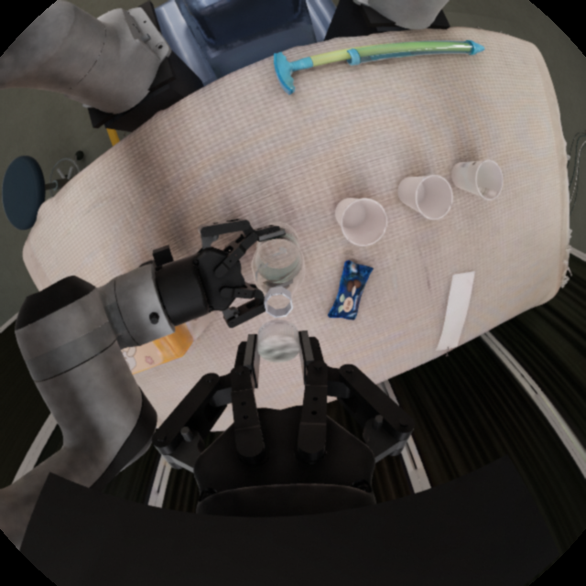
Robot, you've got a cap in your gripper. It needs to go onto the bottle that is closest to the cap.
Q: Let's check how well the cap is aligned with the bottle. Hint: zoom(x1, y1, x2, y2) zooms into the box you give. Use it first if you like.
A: zoom(230, 270, 330, 370)
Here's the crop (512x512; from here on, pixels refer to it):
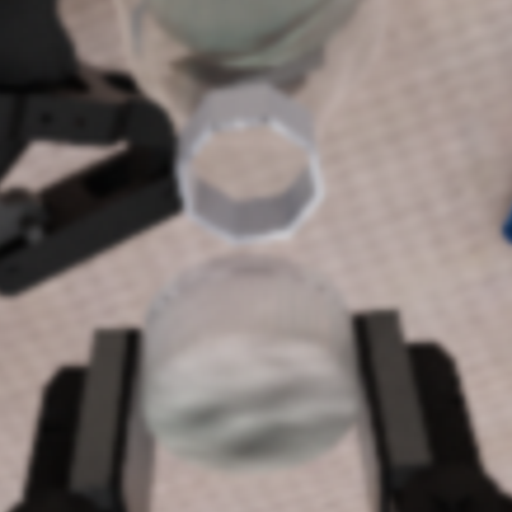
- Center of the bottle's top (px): [250, 182]
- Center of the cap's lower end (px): [248, 327]
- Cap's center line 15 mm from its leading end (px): [251, 404]
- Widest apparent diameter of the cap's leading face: 207 px
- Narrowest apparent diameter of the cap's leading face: 139 px
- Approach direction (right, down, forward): [-0.05, -0.45, 0.89]
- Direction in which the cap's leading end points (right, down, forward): [-0.07, -0.63, 0.77]
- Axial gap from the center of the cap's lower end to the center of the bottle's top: 37 mm
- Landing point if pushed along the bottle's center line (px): [248, 203]
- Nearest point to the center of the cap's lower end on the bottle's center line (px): [250, 304]
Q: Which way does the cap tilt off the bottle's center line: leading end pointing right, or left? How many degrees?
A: Left, 2°
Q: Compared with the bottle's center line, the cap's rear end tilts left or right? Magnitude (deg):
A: Right, 2°
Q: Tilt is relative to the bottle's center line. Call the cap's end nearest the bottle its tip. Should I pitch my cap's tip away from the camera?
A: Yes.
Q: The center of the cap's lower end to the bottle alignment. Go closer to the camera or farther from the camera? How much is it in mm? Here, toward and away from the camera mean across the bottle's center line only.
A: Closer, 4 mm
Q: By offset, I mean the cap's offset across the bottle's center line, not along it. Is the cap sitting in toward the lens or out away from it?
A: out
